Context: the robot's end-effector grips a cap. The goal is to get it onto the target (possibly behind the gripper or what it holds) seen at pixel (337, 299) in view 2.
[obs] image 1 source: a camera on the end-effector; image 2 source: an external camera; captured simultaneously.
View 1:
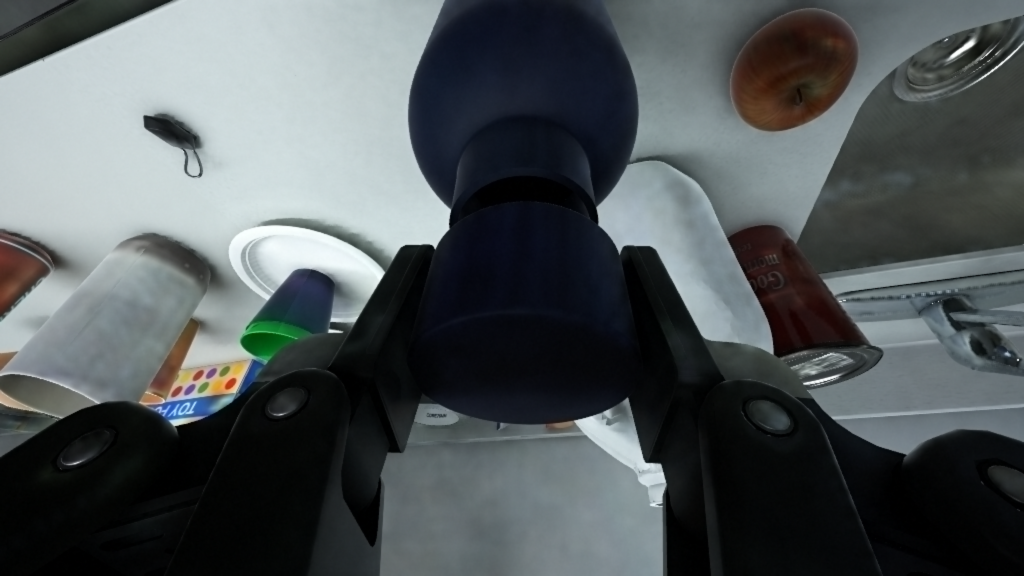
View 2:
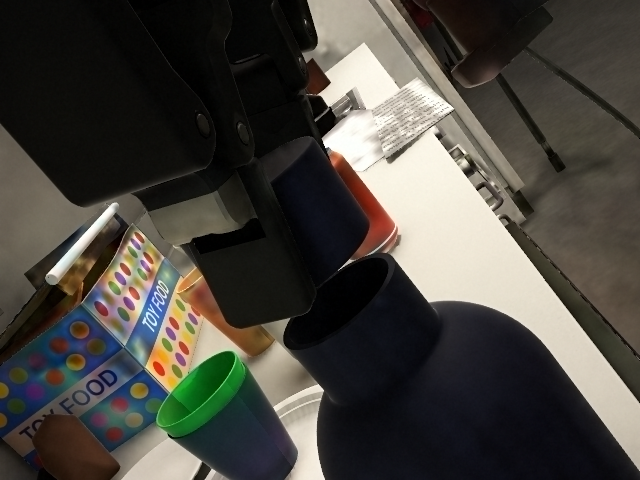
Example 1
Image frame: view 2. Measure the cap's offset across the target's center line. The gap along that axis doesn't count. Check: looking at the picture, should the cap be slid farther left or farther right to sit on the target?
Farther right
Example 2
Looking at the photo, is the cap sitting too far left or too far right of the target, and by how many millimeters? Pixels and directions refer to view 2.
Too far left, 1.7 mm
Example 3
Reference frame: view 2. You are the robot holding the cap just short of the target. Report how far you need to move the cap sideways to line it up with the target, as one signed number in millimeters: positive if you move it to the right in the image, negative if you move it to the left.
+1.7 mm
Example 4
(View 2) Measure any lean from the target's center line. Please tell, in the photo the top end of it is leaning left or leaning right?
right
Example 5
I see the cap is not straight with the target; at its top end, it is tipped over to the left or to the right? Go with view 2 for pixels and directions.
It is tipped to the right.
